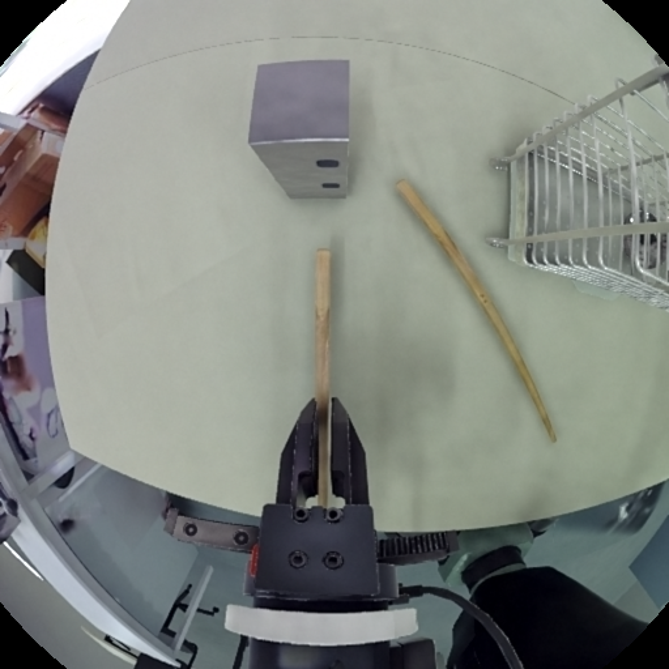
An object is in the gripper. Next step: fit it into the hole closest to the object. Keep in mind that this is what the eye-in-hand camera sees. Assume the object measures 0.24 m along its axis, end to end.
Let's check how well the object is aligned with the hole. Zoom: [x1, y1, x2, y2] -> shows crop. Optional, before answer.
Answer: [230, 120, 420, 310]
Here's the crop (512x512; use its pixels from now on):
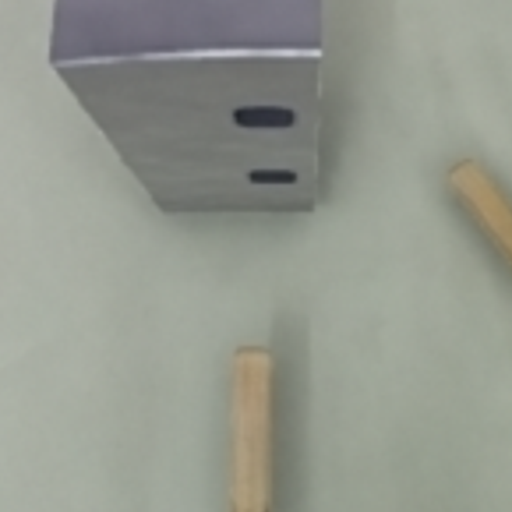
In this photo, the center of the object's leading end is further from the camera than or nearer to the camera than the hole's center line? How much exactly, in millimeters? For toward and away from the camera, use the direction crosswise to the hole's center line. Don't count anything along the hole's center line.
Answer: Unclear from this view: somewhere between 4 mm nearer and 7 mm further. A closer look or another angle would help.
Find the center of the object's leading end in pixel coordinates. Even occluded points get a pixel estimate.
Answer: (252, 348)
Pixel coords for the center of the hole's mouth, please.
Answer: (272, 177)
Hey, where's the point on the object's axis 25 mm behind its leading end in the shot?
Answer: (251, 480)
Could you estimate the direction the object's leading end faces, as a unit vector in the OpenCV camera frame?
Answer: [0.01, -0.98, -0.19]
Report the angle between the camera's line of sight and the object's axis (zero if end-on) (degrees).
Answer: 84.2 degrees
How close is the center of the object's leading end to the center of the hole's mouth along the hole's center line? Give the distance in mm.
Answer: 34 mm
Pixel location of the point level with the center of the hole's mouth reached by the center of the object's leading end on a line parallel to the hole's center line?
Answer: (256, 174)
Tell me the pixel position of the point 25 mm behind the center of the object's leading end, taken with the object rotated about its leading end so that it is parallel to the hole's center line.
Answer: (250, 480)
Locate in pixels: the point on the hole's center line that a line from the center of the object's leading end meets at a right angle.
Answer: (268, 349)
